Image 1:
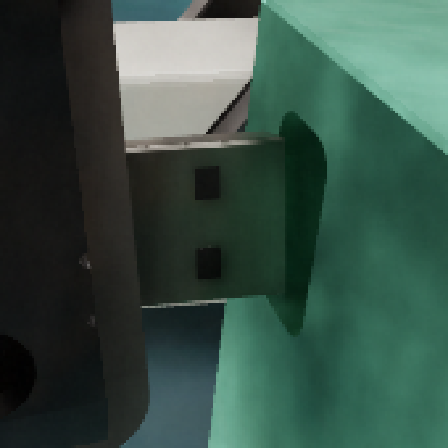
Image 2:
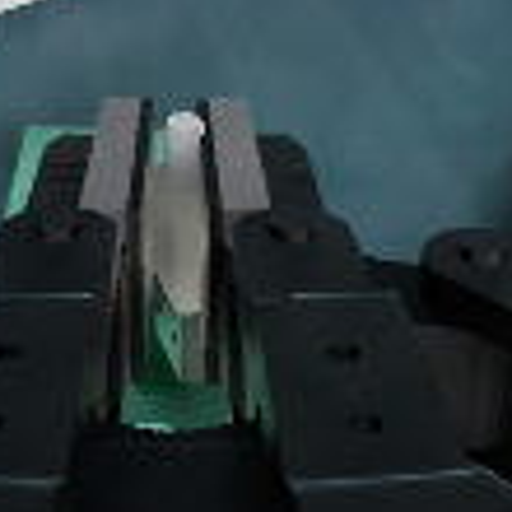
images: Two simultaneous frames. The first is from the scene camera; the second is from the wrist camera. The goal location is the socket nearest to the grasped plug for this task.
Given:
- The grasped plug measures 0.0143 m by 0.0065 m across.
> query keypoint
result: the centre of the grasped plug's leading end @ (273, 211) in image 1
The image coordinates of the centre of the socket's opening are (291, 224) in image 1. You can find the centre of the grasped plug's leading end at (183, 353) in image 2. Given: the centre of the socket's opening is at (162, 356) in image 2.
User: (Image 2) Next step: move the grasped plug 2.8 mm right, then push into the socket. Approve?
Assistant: Not yet. That move goes the wrong way. Turn the grasped plug 17.2 degrees clockwise, as seen from its back end. Move the grasped plug 2.8 mm left. Then slide it straight in.

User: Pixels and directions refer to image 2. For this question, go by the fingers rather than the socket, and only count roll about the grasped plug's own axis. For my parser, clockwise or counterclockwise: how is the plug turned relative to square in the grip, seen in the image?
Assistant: counterclockwise
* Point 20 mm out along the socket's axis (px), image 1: (21, 241)
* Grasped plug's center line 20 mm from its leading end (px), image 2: (183, 235)
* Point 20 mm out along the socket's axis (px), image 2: (165, 238)
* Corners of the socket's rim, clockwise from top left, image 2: (133, 318), (193, 319), (194, 396), (129, 395)
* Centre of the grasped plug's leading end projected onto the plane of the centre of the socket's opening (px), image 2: (183, 354)
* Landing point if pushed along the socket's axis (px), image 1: (276, 211)

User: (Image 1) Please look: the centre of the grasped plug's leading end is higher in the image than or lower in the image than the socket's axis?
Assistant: Higher
